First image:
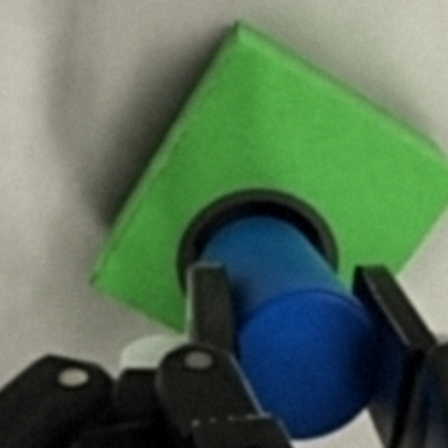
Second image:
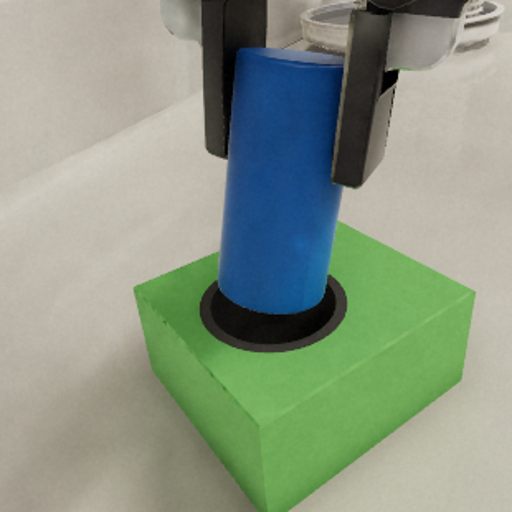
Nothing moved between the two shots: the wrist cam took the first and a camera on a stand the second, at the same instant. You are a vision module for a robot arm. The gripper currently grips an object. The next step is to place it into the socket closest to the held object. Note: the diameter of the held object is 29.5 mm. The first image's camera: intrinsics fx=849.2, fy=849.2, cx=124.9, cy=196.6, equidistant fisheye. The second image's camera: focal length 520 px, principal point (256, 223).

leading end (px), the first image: (257, 274)
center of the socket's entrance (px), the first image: (257, 265)
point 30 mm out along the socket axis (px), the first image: (260, 323)
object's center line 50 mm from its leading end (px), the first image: (295, 347)
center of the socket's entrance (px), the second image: (272, 301)
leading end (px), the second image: (270, 285)
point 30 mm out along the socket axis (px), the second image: (265, 206)
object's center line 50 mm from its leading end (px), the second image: (294, 103)
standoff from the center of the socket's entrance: 0.52 cm
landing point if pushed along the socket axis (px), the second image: (271, 300)
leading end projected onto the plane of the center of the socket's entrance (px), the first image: (256, 265)

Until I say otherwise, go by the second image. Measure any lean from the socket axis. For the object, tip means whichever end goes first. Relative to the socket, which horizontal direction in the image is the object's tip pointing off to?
Left

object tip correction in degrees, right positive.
10

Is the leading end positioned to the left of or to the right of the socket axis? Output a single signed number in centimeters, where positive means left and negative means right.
+0.03

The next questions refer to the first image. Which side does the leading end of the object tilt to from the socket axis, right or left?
left
